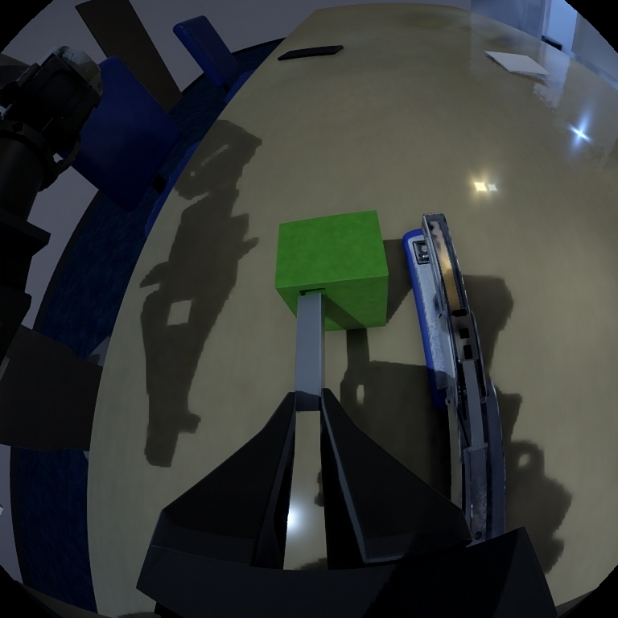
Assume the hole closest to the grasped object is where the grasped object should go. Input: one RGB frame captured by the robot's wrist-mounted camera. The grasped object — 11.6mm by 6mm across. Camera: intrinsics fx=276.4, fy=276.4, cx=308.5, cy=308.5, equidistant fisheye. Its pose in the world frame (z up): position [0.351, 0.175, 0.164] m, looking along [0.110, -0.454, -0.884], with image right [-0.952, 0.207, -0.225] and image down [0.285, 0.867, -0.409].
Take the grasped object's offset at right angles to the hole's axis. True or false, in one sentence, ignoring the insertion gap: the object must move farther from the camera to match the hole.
False, it must not move farther from the camera.
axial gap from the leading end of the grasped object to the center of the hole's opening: 1.2 mm
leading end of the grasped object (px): [311, 297]
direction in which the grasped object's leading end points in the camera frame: [0.02, -0.88, 0.47]
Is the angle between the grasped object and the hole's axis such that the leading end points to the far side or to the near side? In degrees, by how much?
far side, 3 degrees
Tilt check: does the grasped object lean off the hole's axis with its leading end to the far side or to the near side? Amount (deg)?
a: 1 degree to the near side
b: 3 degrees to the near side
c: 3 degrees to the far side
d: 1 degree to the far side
c
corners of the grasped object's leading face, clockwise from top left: [297, 296], [320, 292], [324, 298], [302, 302]
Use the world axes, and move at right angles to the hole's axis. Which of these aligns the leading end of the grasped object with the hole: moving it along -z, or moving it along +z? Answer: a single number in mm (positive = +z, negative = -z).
+2.7
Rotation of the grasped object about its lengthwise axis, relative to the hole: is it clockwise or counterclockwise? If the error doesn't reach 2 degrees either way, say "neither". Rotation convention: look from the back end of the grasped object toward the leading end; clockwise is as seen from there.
counterclockwise
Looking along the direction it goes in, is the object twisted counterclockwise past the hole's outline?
Yes.
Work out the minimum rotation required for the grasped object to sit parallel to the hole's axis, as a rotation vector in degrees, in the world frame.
[-3, 1, 0]
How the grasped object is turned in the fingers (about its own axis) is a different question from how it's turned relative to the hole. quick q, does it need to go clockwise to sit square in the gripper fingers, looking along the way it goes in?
yes
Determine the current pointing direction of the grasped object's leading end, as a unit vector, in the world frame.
[-0.22, -0.97, -0.06]
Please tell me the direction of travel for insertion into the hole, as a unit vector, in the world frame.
[-0.21, -0.98, 0.00]
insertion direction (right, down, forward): [0.00, -0.91, 0.42]
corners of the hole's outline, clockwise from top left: [298, 290], [324, 287], [327, 294], [302, 297]
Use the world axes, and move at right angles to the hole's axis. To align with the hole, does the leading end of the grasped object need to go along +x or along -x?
-x
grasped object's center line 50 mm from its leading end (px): [309, 404]
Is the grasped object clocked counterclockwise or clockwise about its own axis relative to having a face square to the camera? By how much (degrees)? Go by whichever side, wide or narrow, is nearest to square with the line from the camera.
counterclockwise, 21 degrees
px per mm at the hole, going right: 2.1
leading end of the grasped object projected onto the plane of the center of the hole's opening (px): [311, 295]
